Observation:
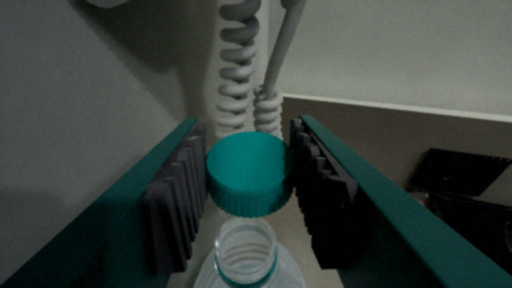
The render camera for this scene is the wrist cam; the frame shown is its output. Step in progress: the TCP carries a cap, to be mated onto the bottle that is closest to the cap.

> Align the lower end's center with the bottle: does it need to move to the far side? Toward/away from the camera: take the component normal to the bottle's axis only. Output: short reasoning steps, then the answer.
Lower end at (251, 180), bottle at (245, 239)
Gap along the axis ≈ 33.3 mm
Pushed straight on, it lands at (252, 228)
Its miss has a component of 10.5 px to the far side
Scale that way ≈ 2.06 px/mm
Offset = 10.5 / 2.06 = 5.1 mm
So: No
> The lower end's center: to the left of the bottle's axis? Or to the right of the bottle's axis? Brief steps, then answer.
Lower end at (251, 180), bottle at (245, 239)
Gap along the axis ≈ 33.3 mm
Pushed straight on, it lands at (252, 228)
Its miss has a component of 8.3 px right
Scale that way ≈ 2.17 px/mm
Offset = 8.3 / 2.17 = 3.8 mm
So: Right
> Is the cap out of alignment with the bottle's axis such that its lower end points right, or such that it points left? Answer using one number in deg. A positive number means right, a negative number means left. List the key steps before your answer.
Lower end at (251, 180)
10 mm back along its center line: (250, 160)
If it were straight, that would be at (250, 160)
The difference has a component of 0.2 px right
At about 2.9 px/mm, that's 0.2 / 2.9 = 0.1 mm
Its top leans asin(0.1 / 10) = 1° that way, so its lower end points left
So: -1
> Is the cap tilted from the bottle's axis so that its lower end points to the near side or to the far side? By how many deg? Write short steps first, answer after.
Lower end at (251, 180)
10 mm back along its center line: (250, 160)
If it were straight, that would be at (250, 160)
The difference has a component of 0.3 px to the near side
At about 1.94 px/mm, that's 0.3 / 1.94 = 0.2 mm
Its top leans asin(0.2 / 10) = 1° that way, so its lower end points to the far side
So: Far side, 1°
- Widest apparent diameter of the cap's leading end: 86 px
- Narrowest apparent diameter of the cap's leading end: 66 px
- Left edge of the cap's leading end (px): (207, 182)
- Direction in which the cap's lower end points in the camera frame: [0.00, 0.78, 0.62]
